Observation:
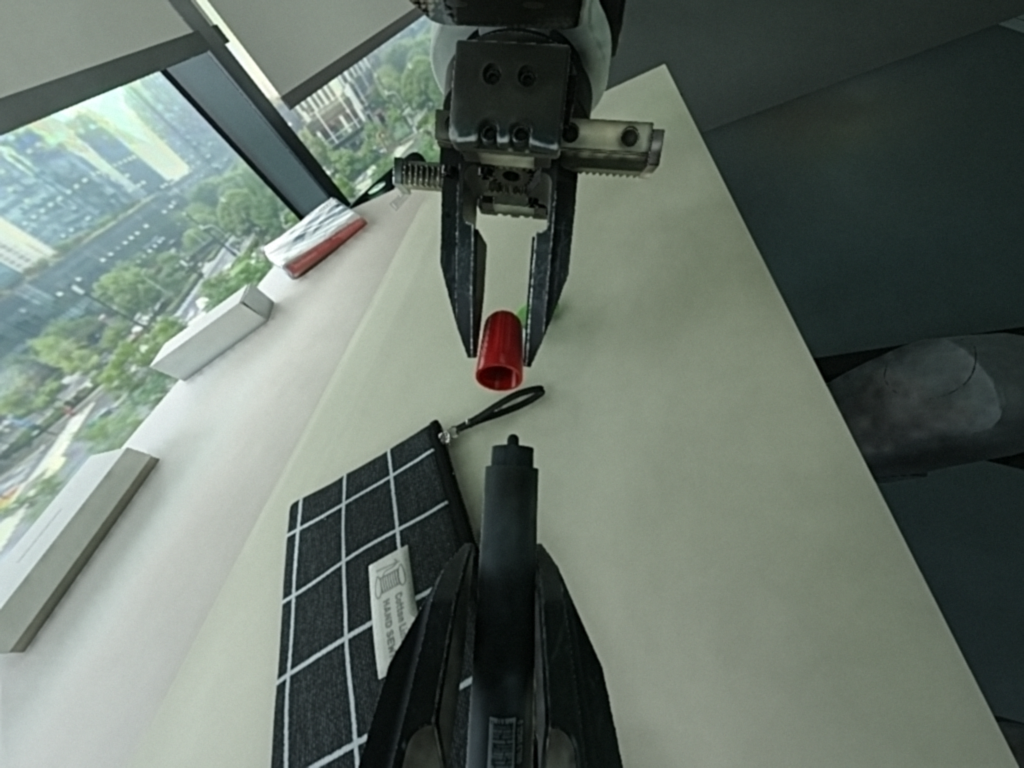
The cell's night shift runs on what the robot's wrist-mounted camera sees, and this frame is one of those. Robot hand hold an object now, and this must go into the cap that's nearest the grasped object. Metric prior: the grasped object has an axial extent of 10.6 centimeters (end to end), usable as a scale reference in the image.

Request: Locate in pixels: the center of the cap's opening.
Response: (499, 378)
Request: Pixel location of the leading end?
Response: (513, 433)
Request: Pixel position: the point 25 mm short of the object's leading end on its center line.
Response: (510, 506)
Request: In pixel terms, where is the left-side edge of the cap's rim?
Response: (478, 377)
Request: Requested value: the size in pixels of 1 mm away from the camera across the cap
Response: 1.4
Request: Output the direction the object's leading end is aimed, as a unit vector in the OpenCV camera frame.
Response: [0.04, -0.94, 0.33]
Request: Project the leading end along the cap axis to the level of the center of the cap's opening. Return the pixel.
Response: (515, 379)
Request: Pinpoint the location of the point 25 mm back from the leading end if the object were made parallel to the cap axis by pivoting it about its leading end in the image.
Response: (509, 503)
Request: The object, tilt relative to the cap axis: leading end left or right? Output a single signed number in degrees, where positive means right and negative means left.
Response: -0.9
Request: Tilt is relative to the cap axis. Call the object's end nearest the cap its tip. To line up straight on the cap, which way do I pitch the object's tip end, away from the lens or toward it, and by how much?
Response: Away from the lens, 15.2°
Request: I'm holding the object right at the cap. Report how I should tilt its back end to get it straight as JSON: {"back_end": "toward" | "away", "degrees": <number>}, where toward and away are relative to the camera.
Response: {"back_end": "toward", "degrees": 15.2}
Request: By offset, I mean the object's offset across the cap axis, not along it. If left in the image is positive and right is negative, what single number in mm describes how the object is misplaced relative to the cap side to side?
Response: -7 mm
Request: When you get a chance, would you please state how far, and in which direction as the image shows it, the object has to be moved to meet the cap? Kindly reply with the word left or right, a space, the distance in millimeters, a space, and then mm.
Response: left 7 mm
